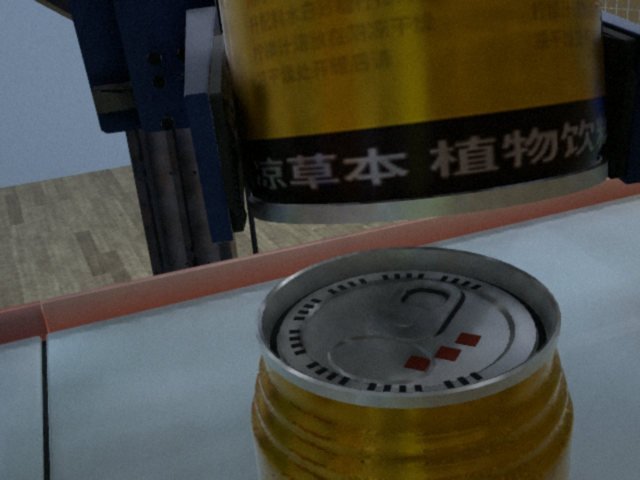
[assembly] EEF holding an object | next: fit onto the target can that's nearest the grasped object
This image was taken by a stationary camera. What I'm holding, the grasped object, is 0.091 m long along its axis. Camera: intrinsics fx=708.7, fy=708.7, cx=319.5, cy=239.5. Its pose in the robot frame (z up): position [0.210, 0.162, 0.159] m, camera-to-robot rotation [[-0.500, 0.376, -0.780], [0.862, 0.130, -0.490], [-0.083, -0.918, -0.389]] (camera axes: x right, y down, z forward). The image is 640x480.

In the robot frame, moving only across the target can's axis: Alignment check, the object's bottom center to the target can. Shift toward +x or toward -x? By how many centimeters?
+x, 0.53 cm
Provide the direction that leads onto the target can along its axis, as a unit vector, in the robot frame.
[0.00, 0.00, -1.00]
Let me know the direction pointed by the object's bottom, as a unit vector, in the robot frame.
[0.17, 0.15, -0.97]
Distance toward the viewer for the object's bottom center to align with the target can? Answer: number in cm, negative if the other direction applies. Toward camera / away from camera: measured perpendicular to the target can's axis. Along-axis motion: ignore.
+0.38
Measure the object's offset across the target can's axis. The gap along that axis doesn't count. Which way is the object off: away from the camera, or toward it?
away
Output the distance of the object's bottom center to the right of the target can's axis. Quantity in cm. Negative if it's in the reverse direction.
+0.44
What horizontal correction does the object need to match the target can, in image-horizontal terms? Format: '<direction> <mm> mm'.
left 4.4 mm
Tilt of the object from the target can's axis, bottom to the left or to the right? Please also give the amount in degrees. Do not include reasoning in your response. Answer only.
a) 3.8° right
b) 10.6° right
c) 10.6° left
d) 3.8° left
a
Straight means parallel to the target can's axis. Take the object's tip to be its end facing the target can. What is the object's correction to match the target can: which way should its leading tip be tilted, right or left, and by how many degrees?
Left, 3.8 degrees
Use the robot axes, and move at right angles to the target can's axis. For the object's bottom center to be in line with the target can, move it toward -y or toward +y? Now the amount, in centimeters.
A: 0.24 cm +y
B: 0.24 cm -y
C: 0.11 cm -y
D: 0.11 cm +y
B
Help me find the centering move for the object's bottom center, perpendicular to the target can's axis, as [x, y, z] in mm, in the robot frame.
[5.3, -2.4, 0.0]
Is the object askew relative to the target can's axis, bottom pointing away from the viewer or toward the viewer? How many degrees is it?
toward, 12.5°
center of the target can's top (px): (403, 306)
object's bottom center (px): (422, 190)
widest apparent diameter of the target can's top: 307 px
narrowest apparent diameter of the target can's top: 150 px
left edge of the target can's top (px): (256, 309)
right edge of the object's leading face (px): (602, 171)
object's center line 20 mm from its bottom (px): (411, 82)
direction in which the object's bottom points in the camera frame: [0.12, 0.98, 0.17]
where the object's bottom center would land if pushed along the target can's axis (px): (425, 296)
